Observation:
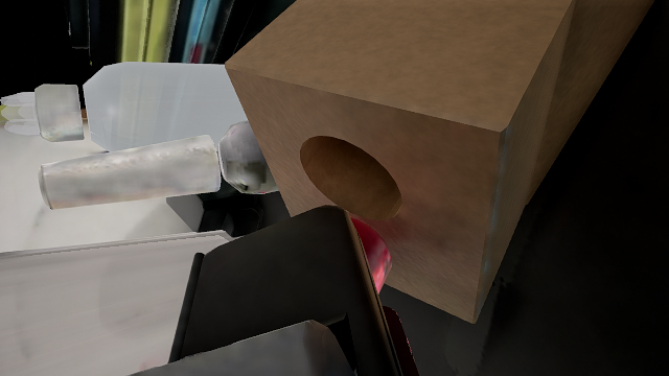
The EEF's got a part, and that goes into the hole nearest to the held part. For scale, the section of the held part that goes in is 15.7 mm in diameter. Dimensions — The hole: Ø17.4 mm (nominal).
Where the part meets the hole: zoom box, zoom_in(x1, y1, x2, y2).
zoom_in(210, 90, 480, 360)
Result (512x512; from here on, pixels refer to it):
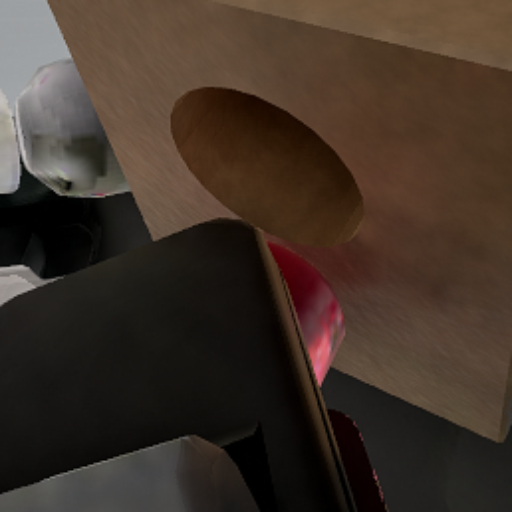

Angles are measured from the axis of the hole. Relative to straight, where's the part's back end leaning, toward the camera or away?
It's leaning toward the camera.

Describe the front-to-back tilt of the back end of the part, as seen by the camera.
Leaning toward the camera

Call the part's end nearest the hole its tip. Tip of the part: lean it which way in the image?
Left

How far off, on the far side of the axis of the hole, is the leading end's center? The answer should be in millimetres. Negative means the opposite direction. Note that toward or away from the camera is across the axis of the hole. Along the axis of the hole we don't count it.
10

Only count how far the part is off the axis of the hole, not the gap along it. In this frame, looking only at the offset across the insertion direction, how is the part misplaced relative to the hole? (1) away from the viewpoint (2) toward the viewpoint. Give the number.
1
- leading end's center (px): [282, 287]
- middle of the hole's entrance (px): [262, 172]
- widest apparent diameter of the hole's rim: 225 px
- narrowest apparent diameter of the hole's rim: 114 px
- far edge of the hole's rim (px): [238, 216]
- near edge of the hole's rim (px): [294, 115]
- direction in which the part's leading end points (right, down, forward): [0.53, -0.60, 0.60]
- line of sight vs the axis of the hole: 59°
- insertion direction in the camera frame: [0.52, -0.71, 0.48]
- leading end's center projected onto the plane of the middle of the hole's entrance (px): [298, 262]
